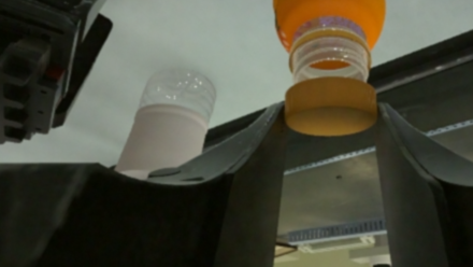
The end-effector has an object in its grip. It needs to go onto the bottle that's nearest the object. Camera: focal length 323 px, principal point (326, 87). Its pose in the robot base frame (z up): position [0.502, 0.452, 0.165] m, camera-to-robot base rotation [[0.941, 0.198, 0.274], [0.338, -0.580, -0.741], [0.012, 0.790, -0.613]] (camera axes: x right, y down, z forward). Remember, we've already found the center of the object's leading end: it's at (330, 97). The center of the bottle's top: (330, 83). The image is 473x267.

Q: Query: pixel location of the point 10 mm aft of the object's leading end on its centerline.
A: (331, 118)
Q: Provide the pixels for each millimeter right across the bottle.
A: 2.2
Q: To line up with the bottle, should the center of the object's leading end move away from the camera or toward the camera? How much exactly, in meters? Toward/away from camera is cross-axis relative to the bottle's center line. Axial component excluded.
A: away, 0.0022 m
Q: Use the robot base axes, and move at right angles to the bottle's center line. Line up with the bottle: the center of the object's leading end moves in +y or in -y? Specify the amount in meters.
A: -y, 0.0020 m
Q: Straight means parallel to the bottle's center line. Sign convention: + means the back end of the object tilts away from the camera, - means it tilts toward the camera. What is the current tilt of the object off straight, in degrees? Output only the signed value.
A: +12
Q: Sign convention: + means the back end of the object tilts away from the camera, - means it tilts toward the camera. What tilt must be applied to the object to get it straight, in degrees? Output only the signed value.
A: -12
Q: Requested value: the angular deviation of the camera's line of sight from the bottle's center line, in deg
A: 52°
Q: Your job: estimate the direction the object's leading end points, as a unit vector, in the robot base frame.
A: [-0.08, 0.20, -0.98]
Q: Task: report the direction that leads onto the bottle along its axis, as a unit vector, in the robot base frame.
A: [0.00, 0.00, -1.00]
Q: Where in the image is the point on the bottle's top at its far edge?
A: (331, 104)
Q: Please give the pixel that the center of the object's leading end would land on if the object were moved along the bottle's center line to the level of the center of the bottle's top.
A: (329, 80)
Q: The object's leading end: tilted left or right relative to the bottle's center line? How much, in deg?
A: 0°
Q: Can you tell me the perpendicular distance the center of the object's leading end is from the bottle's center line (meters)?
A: 0.0022 m
